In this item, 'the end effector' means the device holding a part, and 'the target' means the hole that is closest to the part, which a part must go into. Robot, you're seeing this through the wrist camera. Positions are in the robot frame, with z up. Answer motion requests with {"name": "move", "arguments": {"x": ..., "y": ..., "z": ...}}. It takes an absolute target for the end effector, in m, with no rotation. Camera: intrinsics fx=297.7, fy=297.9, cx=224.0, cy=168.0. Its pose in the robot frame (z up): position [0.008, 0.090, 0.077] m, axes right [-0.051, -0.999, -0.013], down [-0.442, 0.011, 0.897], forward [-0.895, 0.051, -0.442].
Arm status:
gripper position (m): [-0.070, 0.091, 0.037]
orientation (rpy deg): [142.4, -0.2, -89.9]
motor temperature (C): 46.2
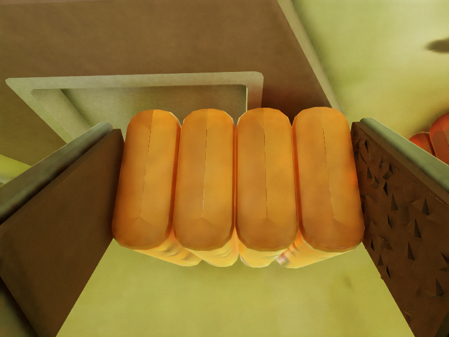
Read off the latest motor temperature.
46.2 C
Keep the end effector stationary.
{"name": "move", "arguments": {"x": -0.070, "y": 0.091, "z": 0.037}}
